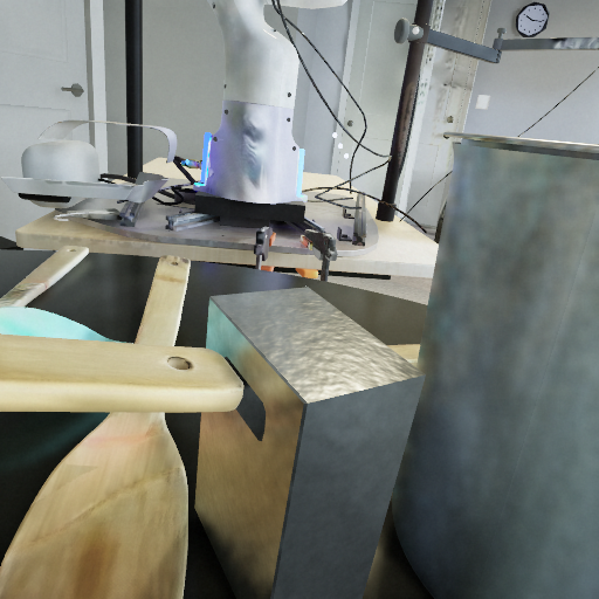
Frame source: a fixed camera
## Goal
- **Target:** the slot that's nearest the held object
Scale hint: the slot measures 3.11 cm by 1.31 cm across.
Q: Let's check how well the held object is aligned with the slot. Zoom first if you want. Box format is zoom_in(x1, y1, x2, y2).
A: zoom_in(0, 160, 360, 520)
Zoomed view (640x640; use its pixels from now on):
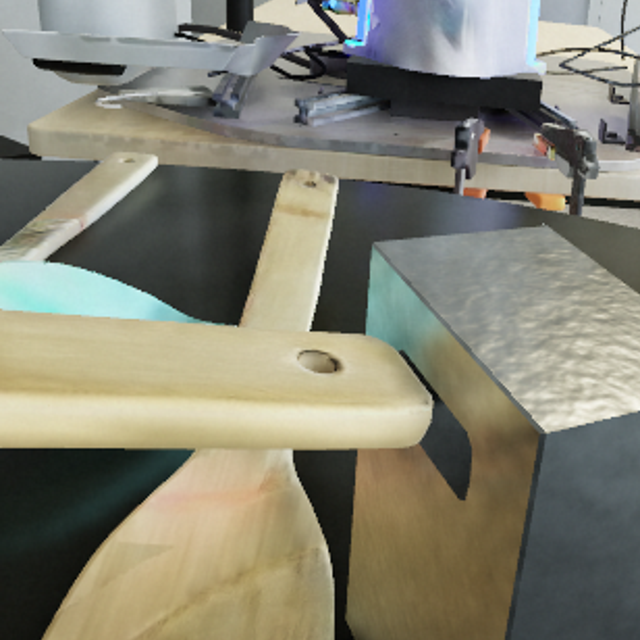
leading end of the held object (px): (412, 387)
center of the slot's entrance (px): (428, 420)
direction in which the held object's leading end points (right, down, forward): [0.82, 0.09, 0.57]
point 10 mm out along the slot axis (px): (371, 432)
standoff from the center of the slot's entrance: 2.2 mm
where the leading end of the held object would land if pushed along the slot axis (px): (424, 385)
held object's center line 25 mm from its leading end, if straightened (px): (258, 417)

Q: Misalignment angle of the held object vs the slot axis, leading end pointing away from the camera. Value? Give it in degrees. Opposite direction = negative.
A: +6

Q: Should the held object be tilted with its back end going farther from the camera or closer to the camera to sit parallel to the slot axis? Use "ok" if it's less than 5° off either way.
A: farther

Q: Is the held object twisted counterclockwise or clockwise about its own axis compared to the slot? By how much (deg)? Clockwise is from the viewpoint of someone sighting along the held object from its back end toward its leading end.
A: 1° counterclockwise

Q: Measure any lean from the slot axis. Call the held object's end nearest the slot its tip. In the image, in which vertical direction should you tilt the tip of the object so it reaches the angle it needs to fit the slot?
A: Up

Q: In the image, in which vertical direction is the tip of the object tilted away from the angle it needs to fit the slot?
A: Down
